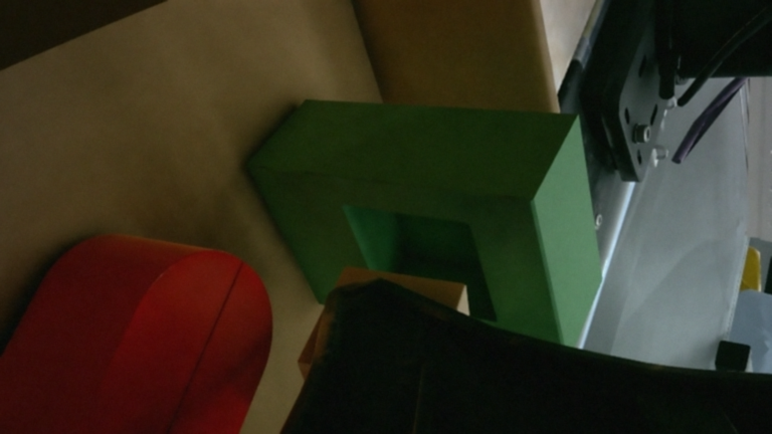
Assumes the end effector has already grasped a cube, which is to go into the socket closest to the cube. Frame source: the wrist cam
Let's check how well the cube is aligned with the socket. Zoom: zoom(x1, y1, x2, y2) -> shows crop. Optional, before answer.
zoom(210, 84, 560, 434)
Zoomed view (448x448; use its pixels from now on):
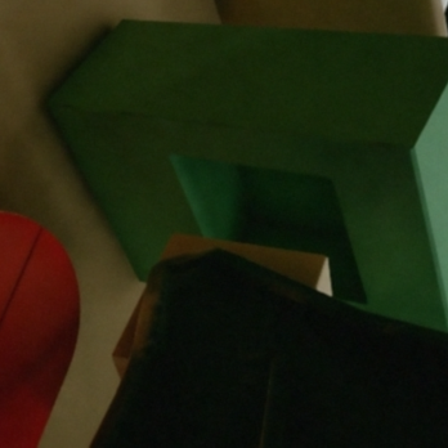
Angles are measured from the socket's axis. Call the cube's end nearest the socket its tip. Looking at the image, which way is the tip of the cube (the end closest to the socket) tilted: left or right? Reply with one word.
left
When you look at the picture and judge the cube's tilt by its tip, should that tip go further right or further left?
The tip should go further right.
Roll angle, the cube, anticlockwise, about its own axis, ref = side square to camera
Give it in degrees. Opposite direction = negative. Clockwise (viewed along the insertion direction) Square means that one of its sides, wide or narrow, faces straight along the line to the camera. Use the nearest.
20.7
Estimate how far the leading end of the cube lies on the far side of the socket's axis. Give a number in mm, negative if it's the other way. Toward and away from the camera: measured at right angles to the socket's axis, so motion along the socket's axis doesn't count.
2
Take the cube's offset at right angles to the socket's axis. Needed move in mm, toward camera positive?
2 mm
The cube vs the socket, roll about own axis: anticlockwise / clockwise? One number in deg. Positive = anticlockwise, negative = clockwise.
-7.8
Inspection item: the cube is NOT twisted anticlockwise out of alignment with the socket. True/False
True
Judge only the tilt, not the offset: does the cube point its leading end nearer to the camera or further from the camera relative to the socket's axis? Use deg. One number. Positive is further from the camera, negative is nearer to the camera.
6.4
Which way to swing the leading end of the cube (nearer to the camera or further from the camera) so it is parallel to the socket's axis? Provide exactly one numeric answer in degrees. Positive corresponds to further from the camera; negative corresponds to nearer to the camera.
-6.4
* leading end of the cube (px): (258,294)
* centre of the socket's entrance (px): (269,230)
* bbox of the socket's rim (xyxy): [167, 154, 368, 305]
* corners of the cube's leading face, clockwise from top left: (172,230), (328,253), (340,355), (198,328)
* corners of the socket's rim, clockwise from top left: (167,154), (331,177), (368,305), (219,272)
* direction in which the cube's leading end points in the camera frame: [0.32, -0.67, 0.67]
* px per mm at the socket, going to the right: 5.0
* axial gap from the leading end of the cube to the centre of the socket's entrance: 13 mm
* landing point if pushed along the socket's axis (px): (285,248)
